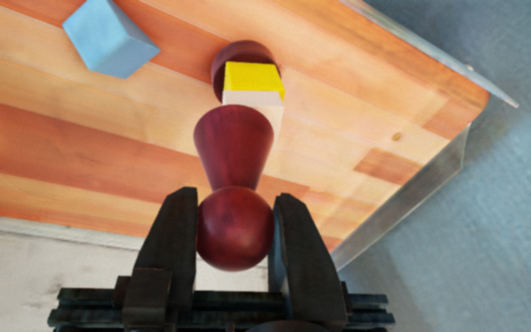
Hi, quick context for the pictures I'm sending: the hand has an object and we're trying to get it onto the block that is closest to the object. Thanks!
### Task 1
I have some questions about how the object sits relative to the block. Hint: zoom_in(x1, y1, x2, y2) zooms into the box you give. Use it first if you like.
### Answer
zoom_in(110, 0, 400, 290)
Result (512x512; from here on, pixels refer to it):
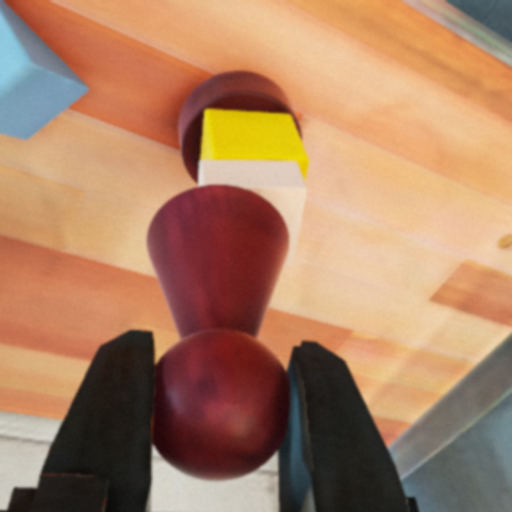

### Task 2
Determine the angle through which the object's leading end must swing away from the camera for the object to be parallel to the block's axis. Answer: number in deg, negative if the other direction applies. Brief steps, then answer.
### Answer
Leading end at [218, 242]
50 mm back along its center line: [220, 384]
If it were straight, that would be at [243, 384]
The difference has a component of 3.6 px toward the camera
At about 2.78 px/mm, that's 3.6 / 2.78 = 1.3 mm
Its tail end leans asin(1.3 / 50) = 1° that way, so its leading end points away from the camera
Answer: -1

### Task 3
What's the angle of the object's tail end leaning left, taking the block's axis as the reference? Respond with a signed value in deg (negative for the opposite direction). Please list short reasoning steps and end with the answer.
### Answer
Leading end at [218, 242]
50 mm back along its center line: [220, 384]
If it were straight, that would be at [243, 384]
The difference has a component of 22.2 px left
At about 4.56 px/mm, that's 22.2 / 4.56 = 4.9 mm
Its tail end leans asin(4.9 / 50) = 6° that way, so its leading end points right
Answer: 6
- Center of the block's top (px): [251, 230]
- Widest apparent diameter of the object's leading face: 142 px
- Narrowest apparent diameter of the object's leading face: 111 px
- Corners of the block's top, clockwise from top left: [203, 186], [309, 187], [293, 267], [198, 269]
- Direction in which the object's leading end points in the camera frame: [-0.07, -0.69, 0.72]
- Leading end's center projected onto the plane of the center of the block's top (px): [217, 236]
